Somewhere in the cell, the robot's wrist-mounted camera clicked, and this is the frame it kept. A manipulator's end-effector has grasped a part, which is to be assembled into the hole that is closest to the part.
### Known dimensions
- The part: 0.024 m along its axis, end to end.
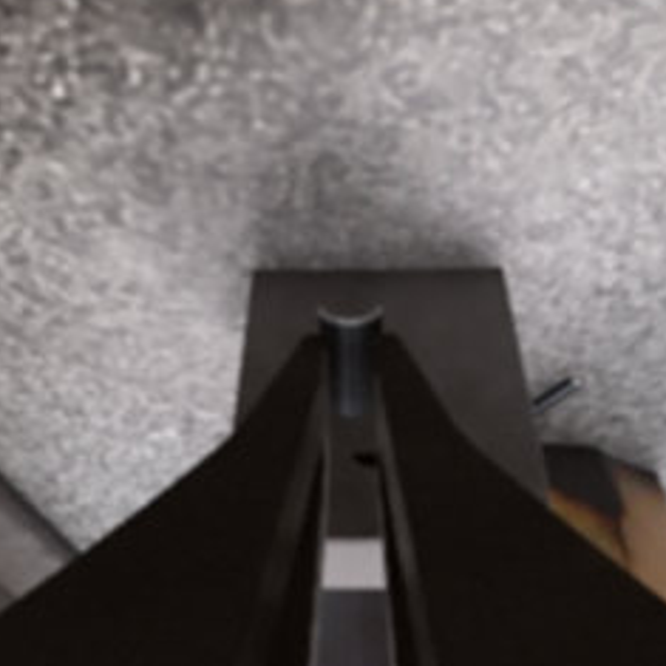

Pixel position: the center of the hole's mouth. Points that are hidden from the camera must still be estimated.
(376, 460)

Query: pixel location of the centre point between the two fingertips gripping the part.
(352, 365)

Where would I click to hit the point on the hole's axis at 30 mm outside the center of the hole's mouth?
(380, 349)

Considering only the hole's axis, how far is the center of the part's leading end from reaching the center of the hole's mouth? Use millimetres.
18 mm

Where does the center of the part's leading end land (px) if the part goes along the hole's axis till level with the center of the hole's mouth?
(353, 471)

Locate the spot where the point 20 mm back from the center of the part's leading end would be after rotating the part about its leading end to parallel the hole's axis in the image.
(353, 323)

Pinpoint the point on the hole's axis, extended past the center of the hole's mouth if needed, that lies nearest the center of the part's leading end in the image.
(379, 398)

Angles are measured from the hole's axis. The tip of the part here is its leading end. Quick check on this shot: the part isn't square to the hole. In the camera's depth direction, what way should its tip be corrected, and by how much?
Toward the camera, 4°

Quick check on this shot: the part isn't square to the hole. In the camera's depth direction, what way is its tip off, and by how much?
Away from the camera, 4°

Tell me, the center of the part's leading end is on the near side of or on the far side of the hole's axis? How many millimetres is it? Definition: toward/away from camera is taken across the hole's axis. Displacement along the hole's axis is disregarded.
near side, 2 mm

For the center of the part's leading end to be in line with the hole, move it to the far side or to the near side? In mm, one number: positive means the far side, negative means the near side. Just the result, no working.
2
